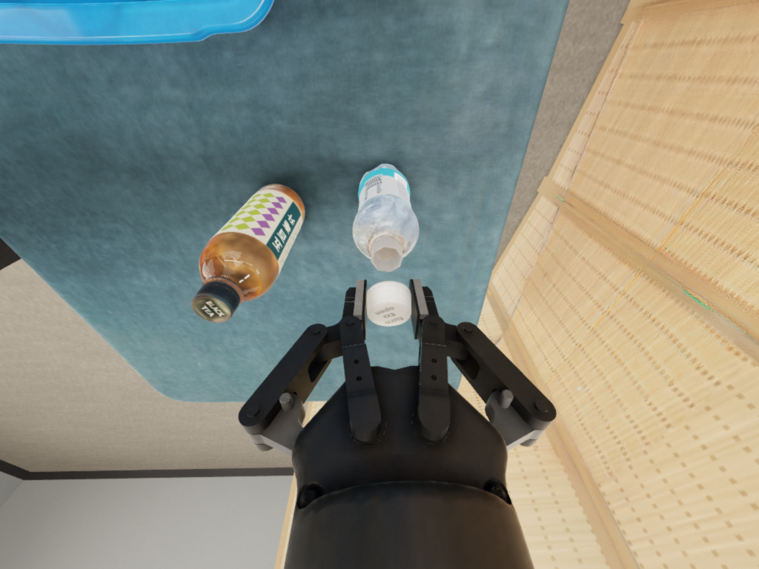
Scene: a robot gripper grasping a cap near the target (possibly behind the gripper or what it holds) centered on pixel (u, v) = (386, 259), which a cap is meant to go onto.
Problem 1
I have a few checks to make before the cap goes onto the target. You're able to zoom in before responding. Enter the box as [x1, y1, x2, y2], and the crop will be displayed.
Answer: [340, 230, 450, 340]
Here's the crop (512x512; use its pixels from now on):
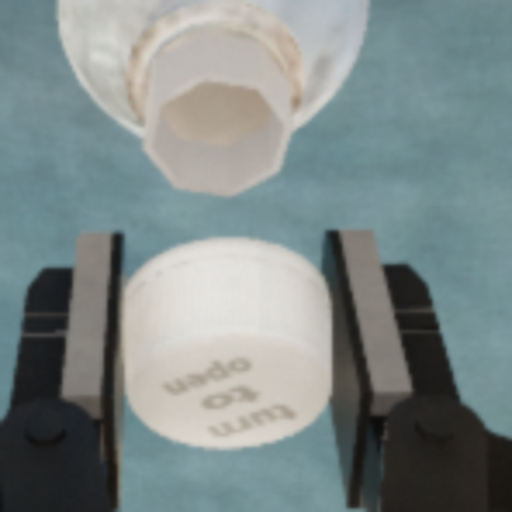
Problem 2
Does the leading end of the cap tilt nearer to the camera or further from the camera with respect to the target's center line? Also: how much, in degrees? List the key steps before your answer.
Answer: Leading end at (225, 304)
10 mm back along its center line: (228, 358)
If it were straight, that would be at (227, 350)
The difference has a component of 9.4 px further from the camera
At about 5.03 px/mm, that's 9.4 / 5.03 = 1.9 mm
Its back end leans asin(1.9 / 10) = 11° that way, so its leading end points nearer to the camera
=> nearer, 11°
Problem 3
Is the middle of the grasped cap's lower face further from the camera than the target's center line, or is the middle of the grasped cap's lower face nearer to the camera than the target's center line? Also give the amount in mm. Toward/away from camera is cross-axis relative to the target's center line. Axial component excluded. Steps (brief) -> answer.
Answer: Leading end at (225, 304), target at (217, 138)
Gap along the axis ≈ 36.4 mm
Pushed straight on, it lands at (219, 165)
Its miss has a component of 27.0 px further from the camera
Scale that way ≈ 4.84 px/mm
Offset = 27.0 / 4.84 = 5.6 mm
=> further, 5.6 mm
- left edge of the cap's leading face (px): (121, 309)
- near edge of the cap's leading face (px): (222, 236)
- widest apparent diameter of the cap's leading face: 208 px
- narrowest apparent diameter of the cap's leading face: 127 px
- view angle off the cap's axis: 52°
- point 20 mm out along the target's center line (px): (220, 209)
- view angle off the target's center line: 34°
